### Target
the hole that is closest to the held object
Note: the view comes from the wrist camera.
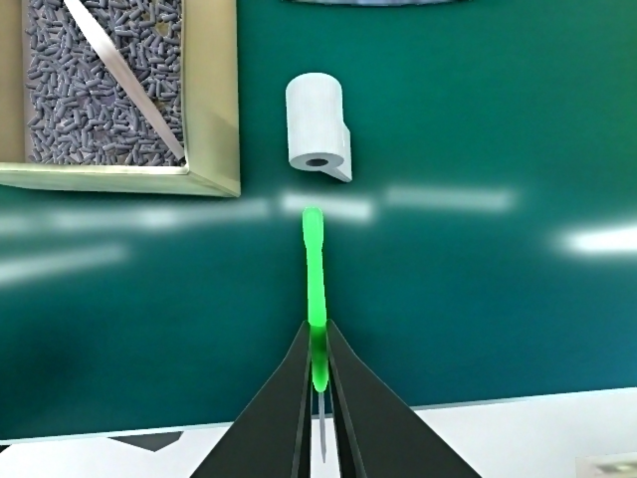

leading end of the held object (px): (312, 207)
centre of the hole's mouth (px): (316, 162)
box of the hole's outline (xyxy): [305, 158, 328, 166]
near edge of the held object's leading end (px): (312, 207)
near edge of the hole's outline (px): (316, 158)
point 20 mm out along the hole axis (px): (319, 211)
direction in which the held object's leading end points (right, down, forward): [-0.04, -0.99, -0.16]
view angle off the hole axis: 72°
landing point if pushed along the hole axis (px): (310, 165)
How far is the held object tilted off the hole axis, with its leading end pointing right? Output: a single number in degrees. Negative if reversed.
0
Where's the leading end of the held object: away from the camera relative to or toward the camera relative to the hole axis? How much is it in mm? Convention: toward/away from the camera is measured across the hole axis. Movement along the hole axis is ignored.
away, 3.5 mm
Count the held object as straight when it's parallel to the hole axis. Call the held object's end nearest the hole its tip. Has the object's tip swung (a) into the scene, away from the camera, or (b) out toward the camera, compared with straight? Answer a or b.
b
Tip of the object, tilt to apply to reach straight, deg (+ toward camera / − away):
-8°
